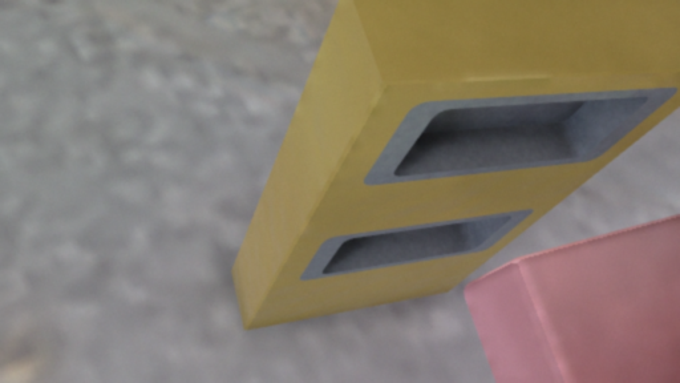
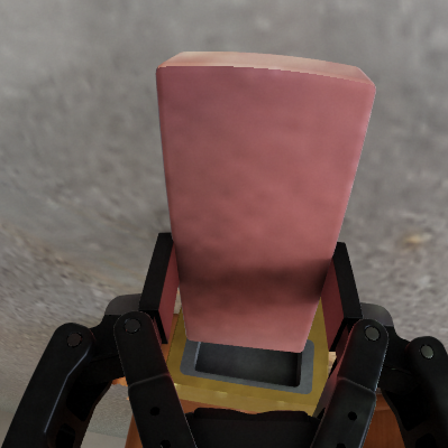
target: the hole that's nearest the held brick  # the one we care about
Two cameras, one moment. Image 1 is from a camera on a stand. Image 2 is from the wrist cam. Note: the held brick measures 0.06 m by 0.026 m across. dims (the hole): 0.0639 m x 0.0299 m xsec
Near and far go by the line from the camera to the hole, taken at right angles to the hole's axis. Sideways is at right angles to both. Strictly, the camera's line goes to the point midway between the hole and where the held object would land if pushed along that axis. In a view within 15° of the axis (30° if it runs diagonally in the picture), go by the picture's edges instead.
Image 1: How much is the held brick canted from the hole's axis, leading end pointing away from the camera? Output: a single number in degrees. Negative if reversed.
-7
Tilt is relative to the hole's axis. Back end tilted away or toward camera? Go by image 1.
away
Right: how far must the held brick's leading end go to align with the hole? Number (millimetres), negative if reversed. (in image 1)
-2.9
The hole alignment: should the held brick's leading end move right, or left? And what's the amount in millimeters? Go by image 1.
Left, 2.9 mm
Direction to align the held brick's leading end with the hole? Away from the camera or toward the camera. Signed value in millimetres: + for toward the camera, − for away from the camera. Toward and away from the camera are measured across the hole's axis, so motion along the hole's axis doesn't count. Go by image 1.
4.4
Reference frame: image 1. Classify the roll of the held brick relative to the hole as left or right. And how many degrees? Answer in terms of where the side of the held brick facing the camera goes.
Left, 1°
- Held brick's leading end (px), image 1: [584, 245]
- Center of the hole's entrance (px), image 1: [521, 136]
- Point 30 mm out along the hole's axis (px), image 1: [569, 243]
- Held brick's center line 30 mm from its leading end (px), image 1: [637, 368]
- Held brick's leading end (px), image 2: [246, 328]
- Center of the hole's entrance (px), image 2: [249, 356]
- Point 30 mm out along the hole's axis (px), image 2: [255, 332]
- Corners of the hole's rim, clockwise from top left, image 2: [201, 326], [302, 343], [299, 387], [192, 370]
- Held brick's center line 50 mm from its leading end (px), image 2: [252, 257]
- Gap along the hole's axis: 30.7 mm
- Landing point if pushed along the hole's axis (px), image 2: [241, 353]
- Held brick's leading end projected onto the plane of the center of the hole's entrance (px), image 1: [534, 138]
